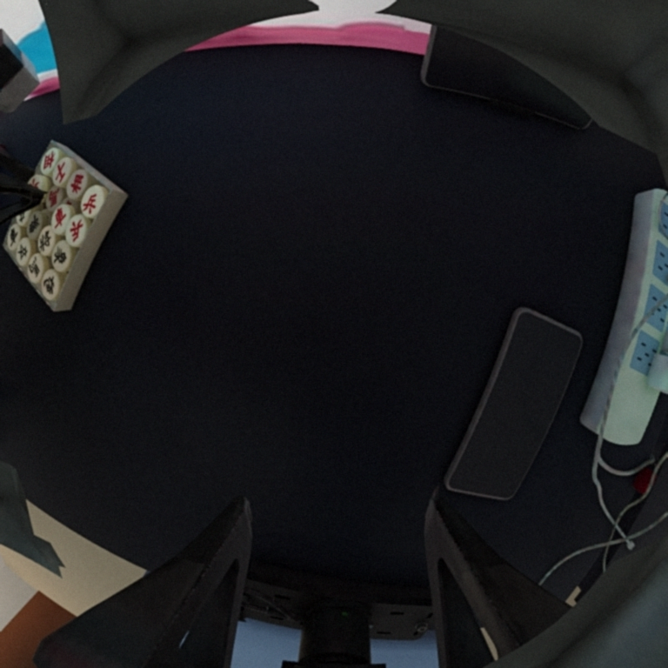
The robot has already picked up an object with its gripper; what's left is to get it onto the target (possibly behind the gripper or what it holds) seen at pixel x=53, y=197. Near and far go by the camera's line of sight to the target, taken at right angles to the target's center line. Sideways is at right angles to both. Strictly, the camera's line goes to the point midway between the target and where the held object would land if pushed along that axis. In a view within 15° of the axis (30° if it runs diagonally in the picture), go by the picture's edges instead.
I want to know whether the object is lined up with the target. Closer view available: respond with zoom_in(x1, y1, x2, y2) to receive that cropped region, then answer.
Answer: zoom_in(0, 150, 100, 250)
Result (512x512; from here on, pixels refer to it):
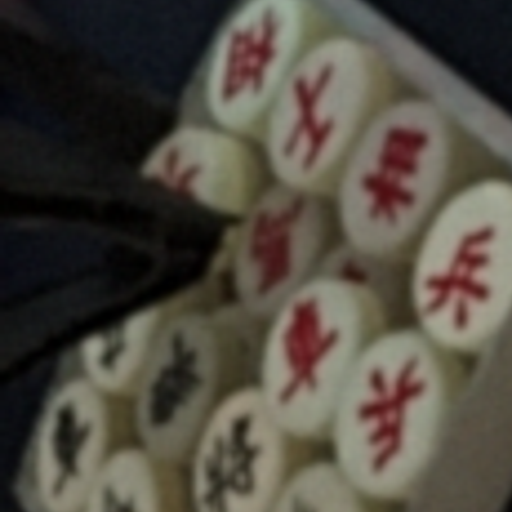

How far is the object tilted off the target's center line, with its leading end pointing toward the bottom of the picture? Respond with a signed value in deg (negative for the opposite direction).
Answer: 0

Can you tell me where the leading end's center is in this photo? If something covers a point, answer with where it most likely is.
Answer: (202, 213)

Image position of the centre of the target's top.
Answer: (275, 246)

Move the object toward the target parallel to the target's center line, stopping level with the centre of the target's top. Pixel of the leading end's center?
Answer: (283, 234)

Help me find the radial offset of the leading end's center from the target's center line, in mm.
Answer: 2.7 mm
